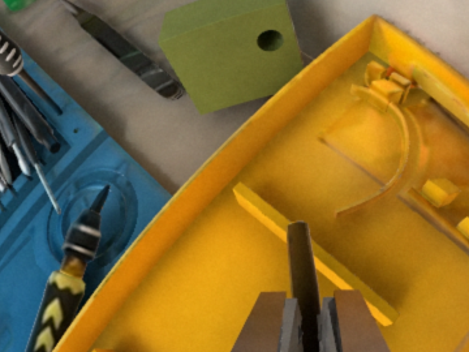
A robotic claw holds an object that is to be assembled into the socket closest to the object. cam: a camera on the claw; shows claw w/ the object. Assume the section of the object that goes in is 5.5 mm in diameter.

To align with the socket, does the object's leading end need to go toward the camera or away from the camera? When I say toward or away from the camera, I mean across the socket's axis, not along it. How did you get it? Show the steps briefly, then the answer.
Leading end at (296, 224), socket at (270, 40)
Gap along the axis ≈ 70.6 mm
Pushed straight in, it lands at (270, 35)
Its miss has a component of 4.8 px toward the camera
Scale that way ≈ 2.55 px/mm
Offset = 4.8 / 2.55 = 1.9 mm
So: away
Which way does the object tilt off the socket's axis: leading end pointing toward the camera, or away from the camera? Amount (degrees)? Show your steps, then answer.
If it were straight, the object would be seen about 59° from end-on
It's seen about 70° from end-on
Its back end leans 70 - 59 = 11° away from the camera, so its leading end points toward the camera
So: toward, 11°
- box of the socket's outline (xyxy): [256, 29, 283, 51]
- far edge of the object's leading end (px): (297, 228)
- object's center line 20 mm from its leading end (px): (309, 323)
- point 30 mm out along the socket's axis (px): (278, 99)
